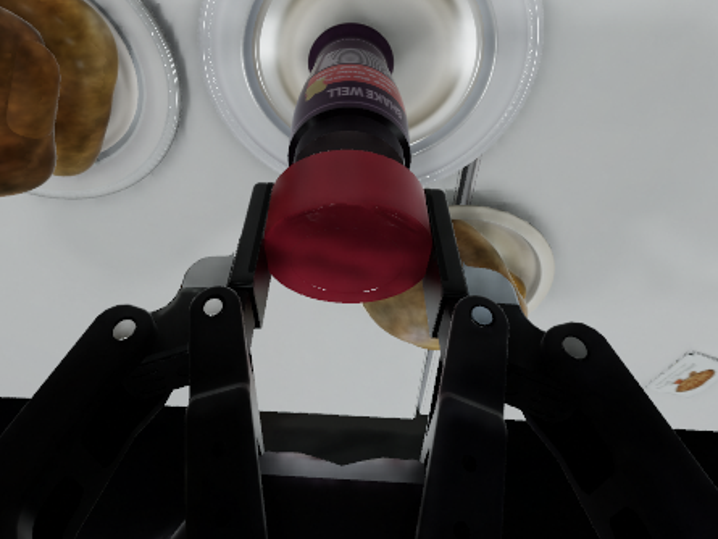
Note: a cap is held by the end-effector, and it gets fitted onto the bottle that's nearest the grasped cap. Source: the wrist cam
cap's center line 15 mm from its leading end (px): (347, 245)
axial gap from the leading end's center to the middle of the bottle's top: 19.3 mm
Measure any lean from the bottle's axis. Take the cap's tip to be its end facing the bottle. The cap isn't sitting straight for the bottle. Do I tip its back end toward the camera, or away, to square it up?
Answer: Toward
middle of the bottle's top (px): (348, 179)
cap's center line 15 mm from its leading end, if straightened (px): (346, 239)
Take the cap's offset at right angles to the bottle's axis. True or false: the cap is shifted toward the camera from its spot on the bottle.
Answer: True
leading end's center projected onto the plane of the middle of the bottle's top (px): (348, 168)
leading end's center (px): (347, 205)
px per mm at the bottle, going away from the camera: 2.2
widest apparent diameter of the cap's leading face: 155 px
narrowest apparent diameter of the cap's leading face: 101 px
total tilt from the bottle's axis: 9°
